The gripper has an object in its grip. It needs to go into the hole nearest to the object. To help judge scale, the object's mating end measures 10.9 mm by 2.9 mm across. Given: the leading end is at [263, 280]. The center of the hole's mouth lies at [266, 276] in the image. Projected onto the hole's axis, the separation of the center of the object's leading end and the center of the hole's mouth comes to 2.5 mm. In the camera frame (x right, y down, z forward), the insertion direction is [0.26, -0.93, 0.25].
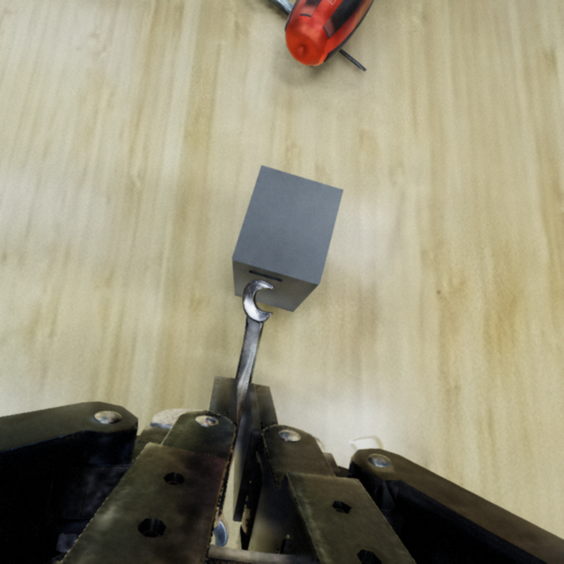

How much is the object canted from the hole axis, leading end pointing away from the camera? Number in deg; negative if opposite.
-15
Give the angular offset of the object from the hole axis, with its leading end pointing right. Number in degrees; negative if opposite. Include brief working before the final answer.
Leading end at [263, 280]
30 mm back along its center line: [243, 372]
If it were straight, that would be at [236, 374]
The difference has a component of 7.2 px right
At about 3.25 px/mm, that's 7.2 / 3.25 = 2.2 mm
Its rear end leans asin(2.2 / 30) = 4° that way, so its leading end points left
=> -4
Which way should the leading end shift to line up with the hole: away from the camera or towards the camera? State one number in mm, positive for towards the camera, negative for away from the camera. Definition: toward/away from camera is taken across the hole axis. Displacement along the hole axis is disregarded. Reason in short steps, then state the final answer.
Leading end at [263, 280], hole at [266, 276]
Gap along the axis ≈ 2.5 mm
Pushed straight in, it lands at [265, 273]
Its miss has a component of 2.8 px towards the camera
Scale that way ≈ 0.78 px/mm
Offset = 2.8 / 0.78 = 3.6 mm
=> -3.6
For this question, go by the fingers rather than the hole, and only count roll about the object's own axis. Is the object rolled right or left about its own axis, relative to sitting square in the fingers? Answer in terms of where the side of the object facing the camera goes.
Left
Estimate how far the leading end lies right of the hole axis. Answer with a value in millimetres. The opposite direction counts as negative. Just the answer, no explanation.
-0.4
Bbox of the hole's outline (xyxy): [248, 270, 283, 281]
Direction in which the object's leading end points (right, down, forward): [0.21, -0.98, -0.01]
